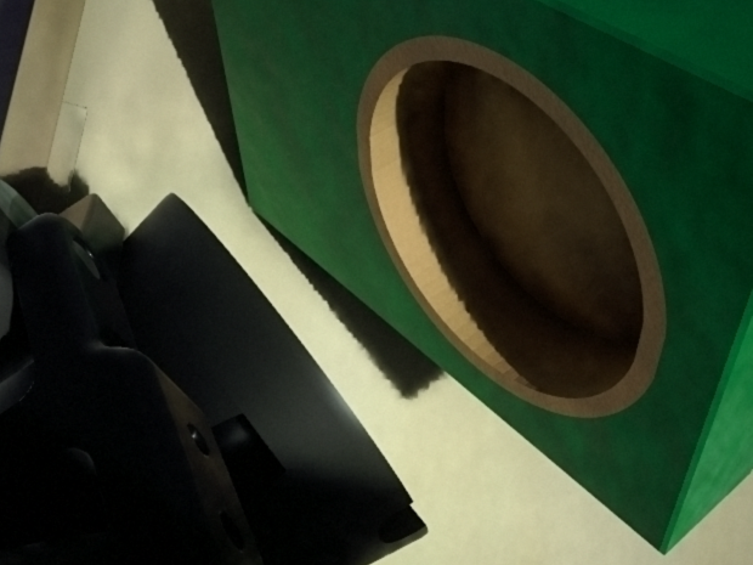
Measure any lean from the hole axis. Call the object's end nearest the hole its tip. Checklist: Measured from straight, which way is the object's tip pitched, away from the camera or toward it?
The tip is pitched 14.7° toward the camera.

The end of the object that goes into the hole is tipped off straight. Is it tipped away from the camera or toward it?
toward

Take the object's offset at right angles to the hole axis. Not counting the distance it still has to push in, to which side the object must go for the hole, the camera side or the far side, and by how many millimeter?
To the far side, 1 mm.

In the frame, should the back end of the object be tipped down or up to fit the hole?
up
